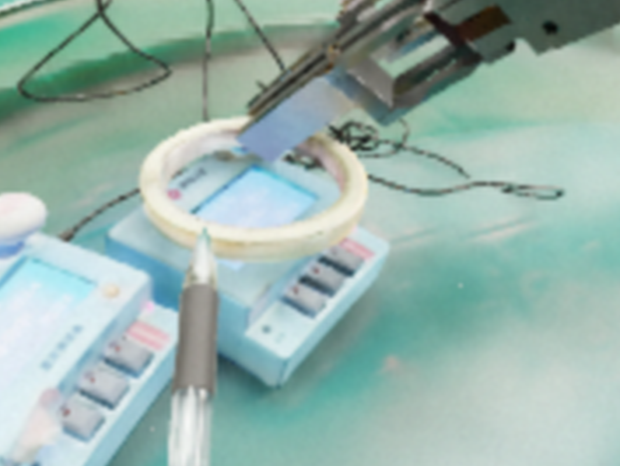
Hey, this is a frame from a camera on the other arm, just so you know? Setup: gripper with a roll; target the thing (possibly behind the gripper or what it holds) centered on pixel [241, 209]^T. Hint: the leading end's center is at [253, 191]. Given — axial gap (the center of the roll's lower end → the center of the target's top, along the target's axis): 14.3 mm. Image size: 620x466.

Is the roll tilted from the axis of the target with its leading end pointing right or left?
right
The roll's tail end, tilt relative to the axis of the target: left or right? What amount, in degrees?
left, 7°
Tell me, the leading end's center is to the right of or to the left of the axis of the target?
right
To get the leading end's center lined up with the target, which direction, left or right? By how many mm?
left, 4.0 mm
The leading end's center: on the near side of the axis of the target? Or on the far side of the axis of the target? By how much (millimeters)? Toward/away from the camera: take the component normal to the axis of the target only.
Can't tell exactly from this view: probably between 12.0 mm to the near side and 0.0 mm. I'd look again from closer, or from another side.
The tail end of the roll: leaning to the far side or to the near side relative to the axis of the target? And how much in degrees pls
near side, 1°
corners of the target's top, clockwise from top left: [102, 234], [234, 137], [364, 199], [249, 308]
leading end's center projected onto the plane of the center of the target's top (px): [249, 214]
